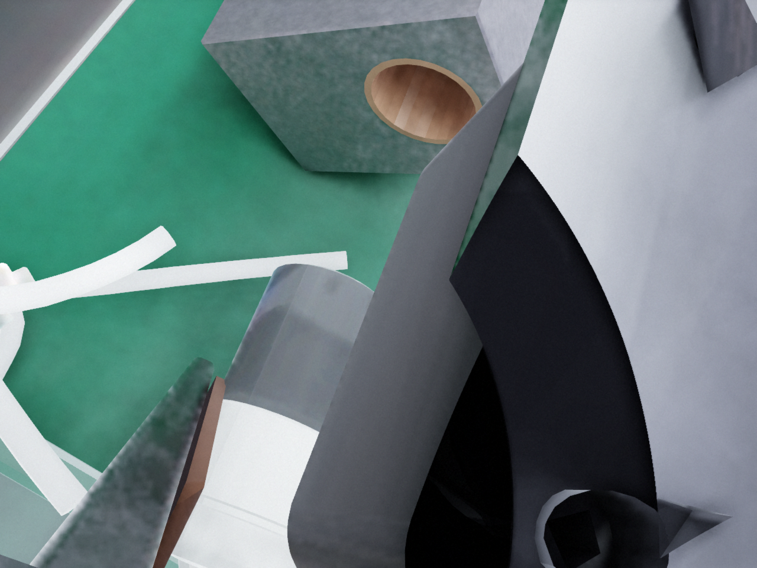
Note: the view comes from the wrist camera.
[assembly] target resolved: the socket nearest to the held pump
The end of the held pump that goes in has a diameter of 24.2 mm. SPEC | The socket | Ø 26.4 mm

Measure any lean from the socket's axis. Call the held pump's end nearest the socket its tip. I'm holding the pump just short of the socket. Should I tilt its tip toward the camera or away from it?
Toward the camera.
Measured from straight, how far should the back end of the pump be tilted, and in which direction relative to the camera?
4°, away from the camera
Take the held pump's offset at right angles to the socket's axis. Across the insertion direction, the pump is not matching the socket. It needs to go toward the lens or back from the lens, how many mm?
Back from the lens, 12.6 mm.
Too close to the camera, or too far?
Too close.
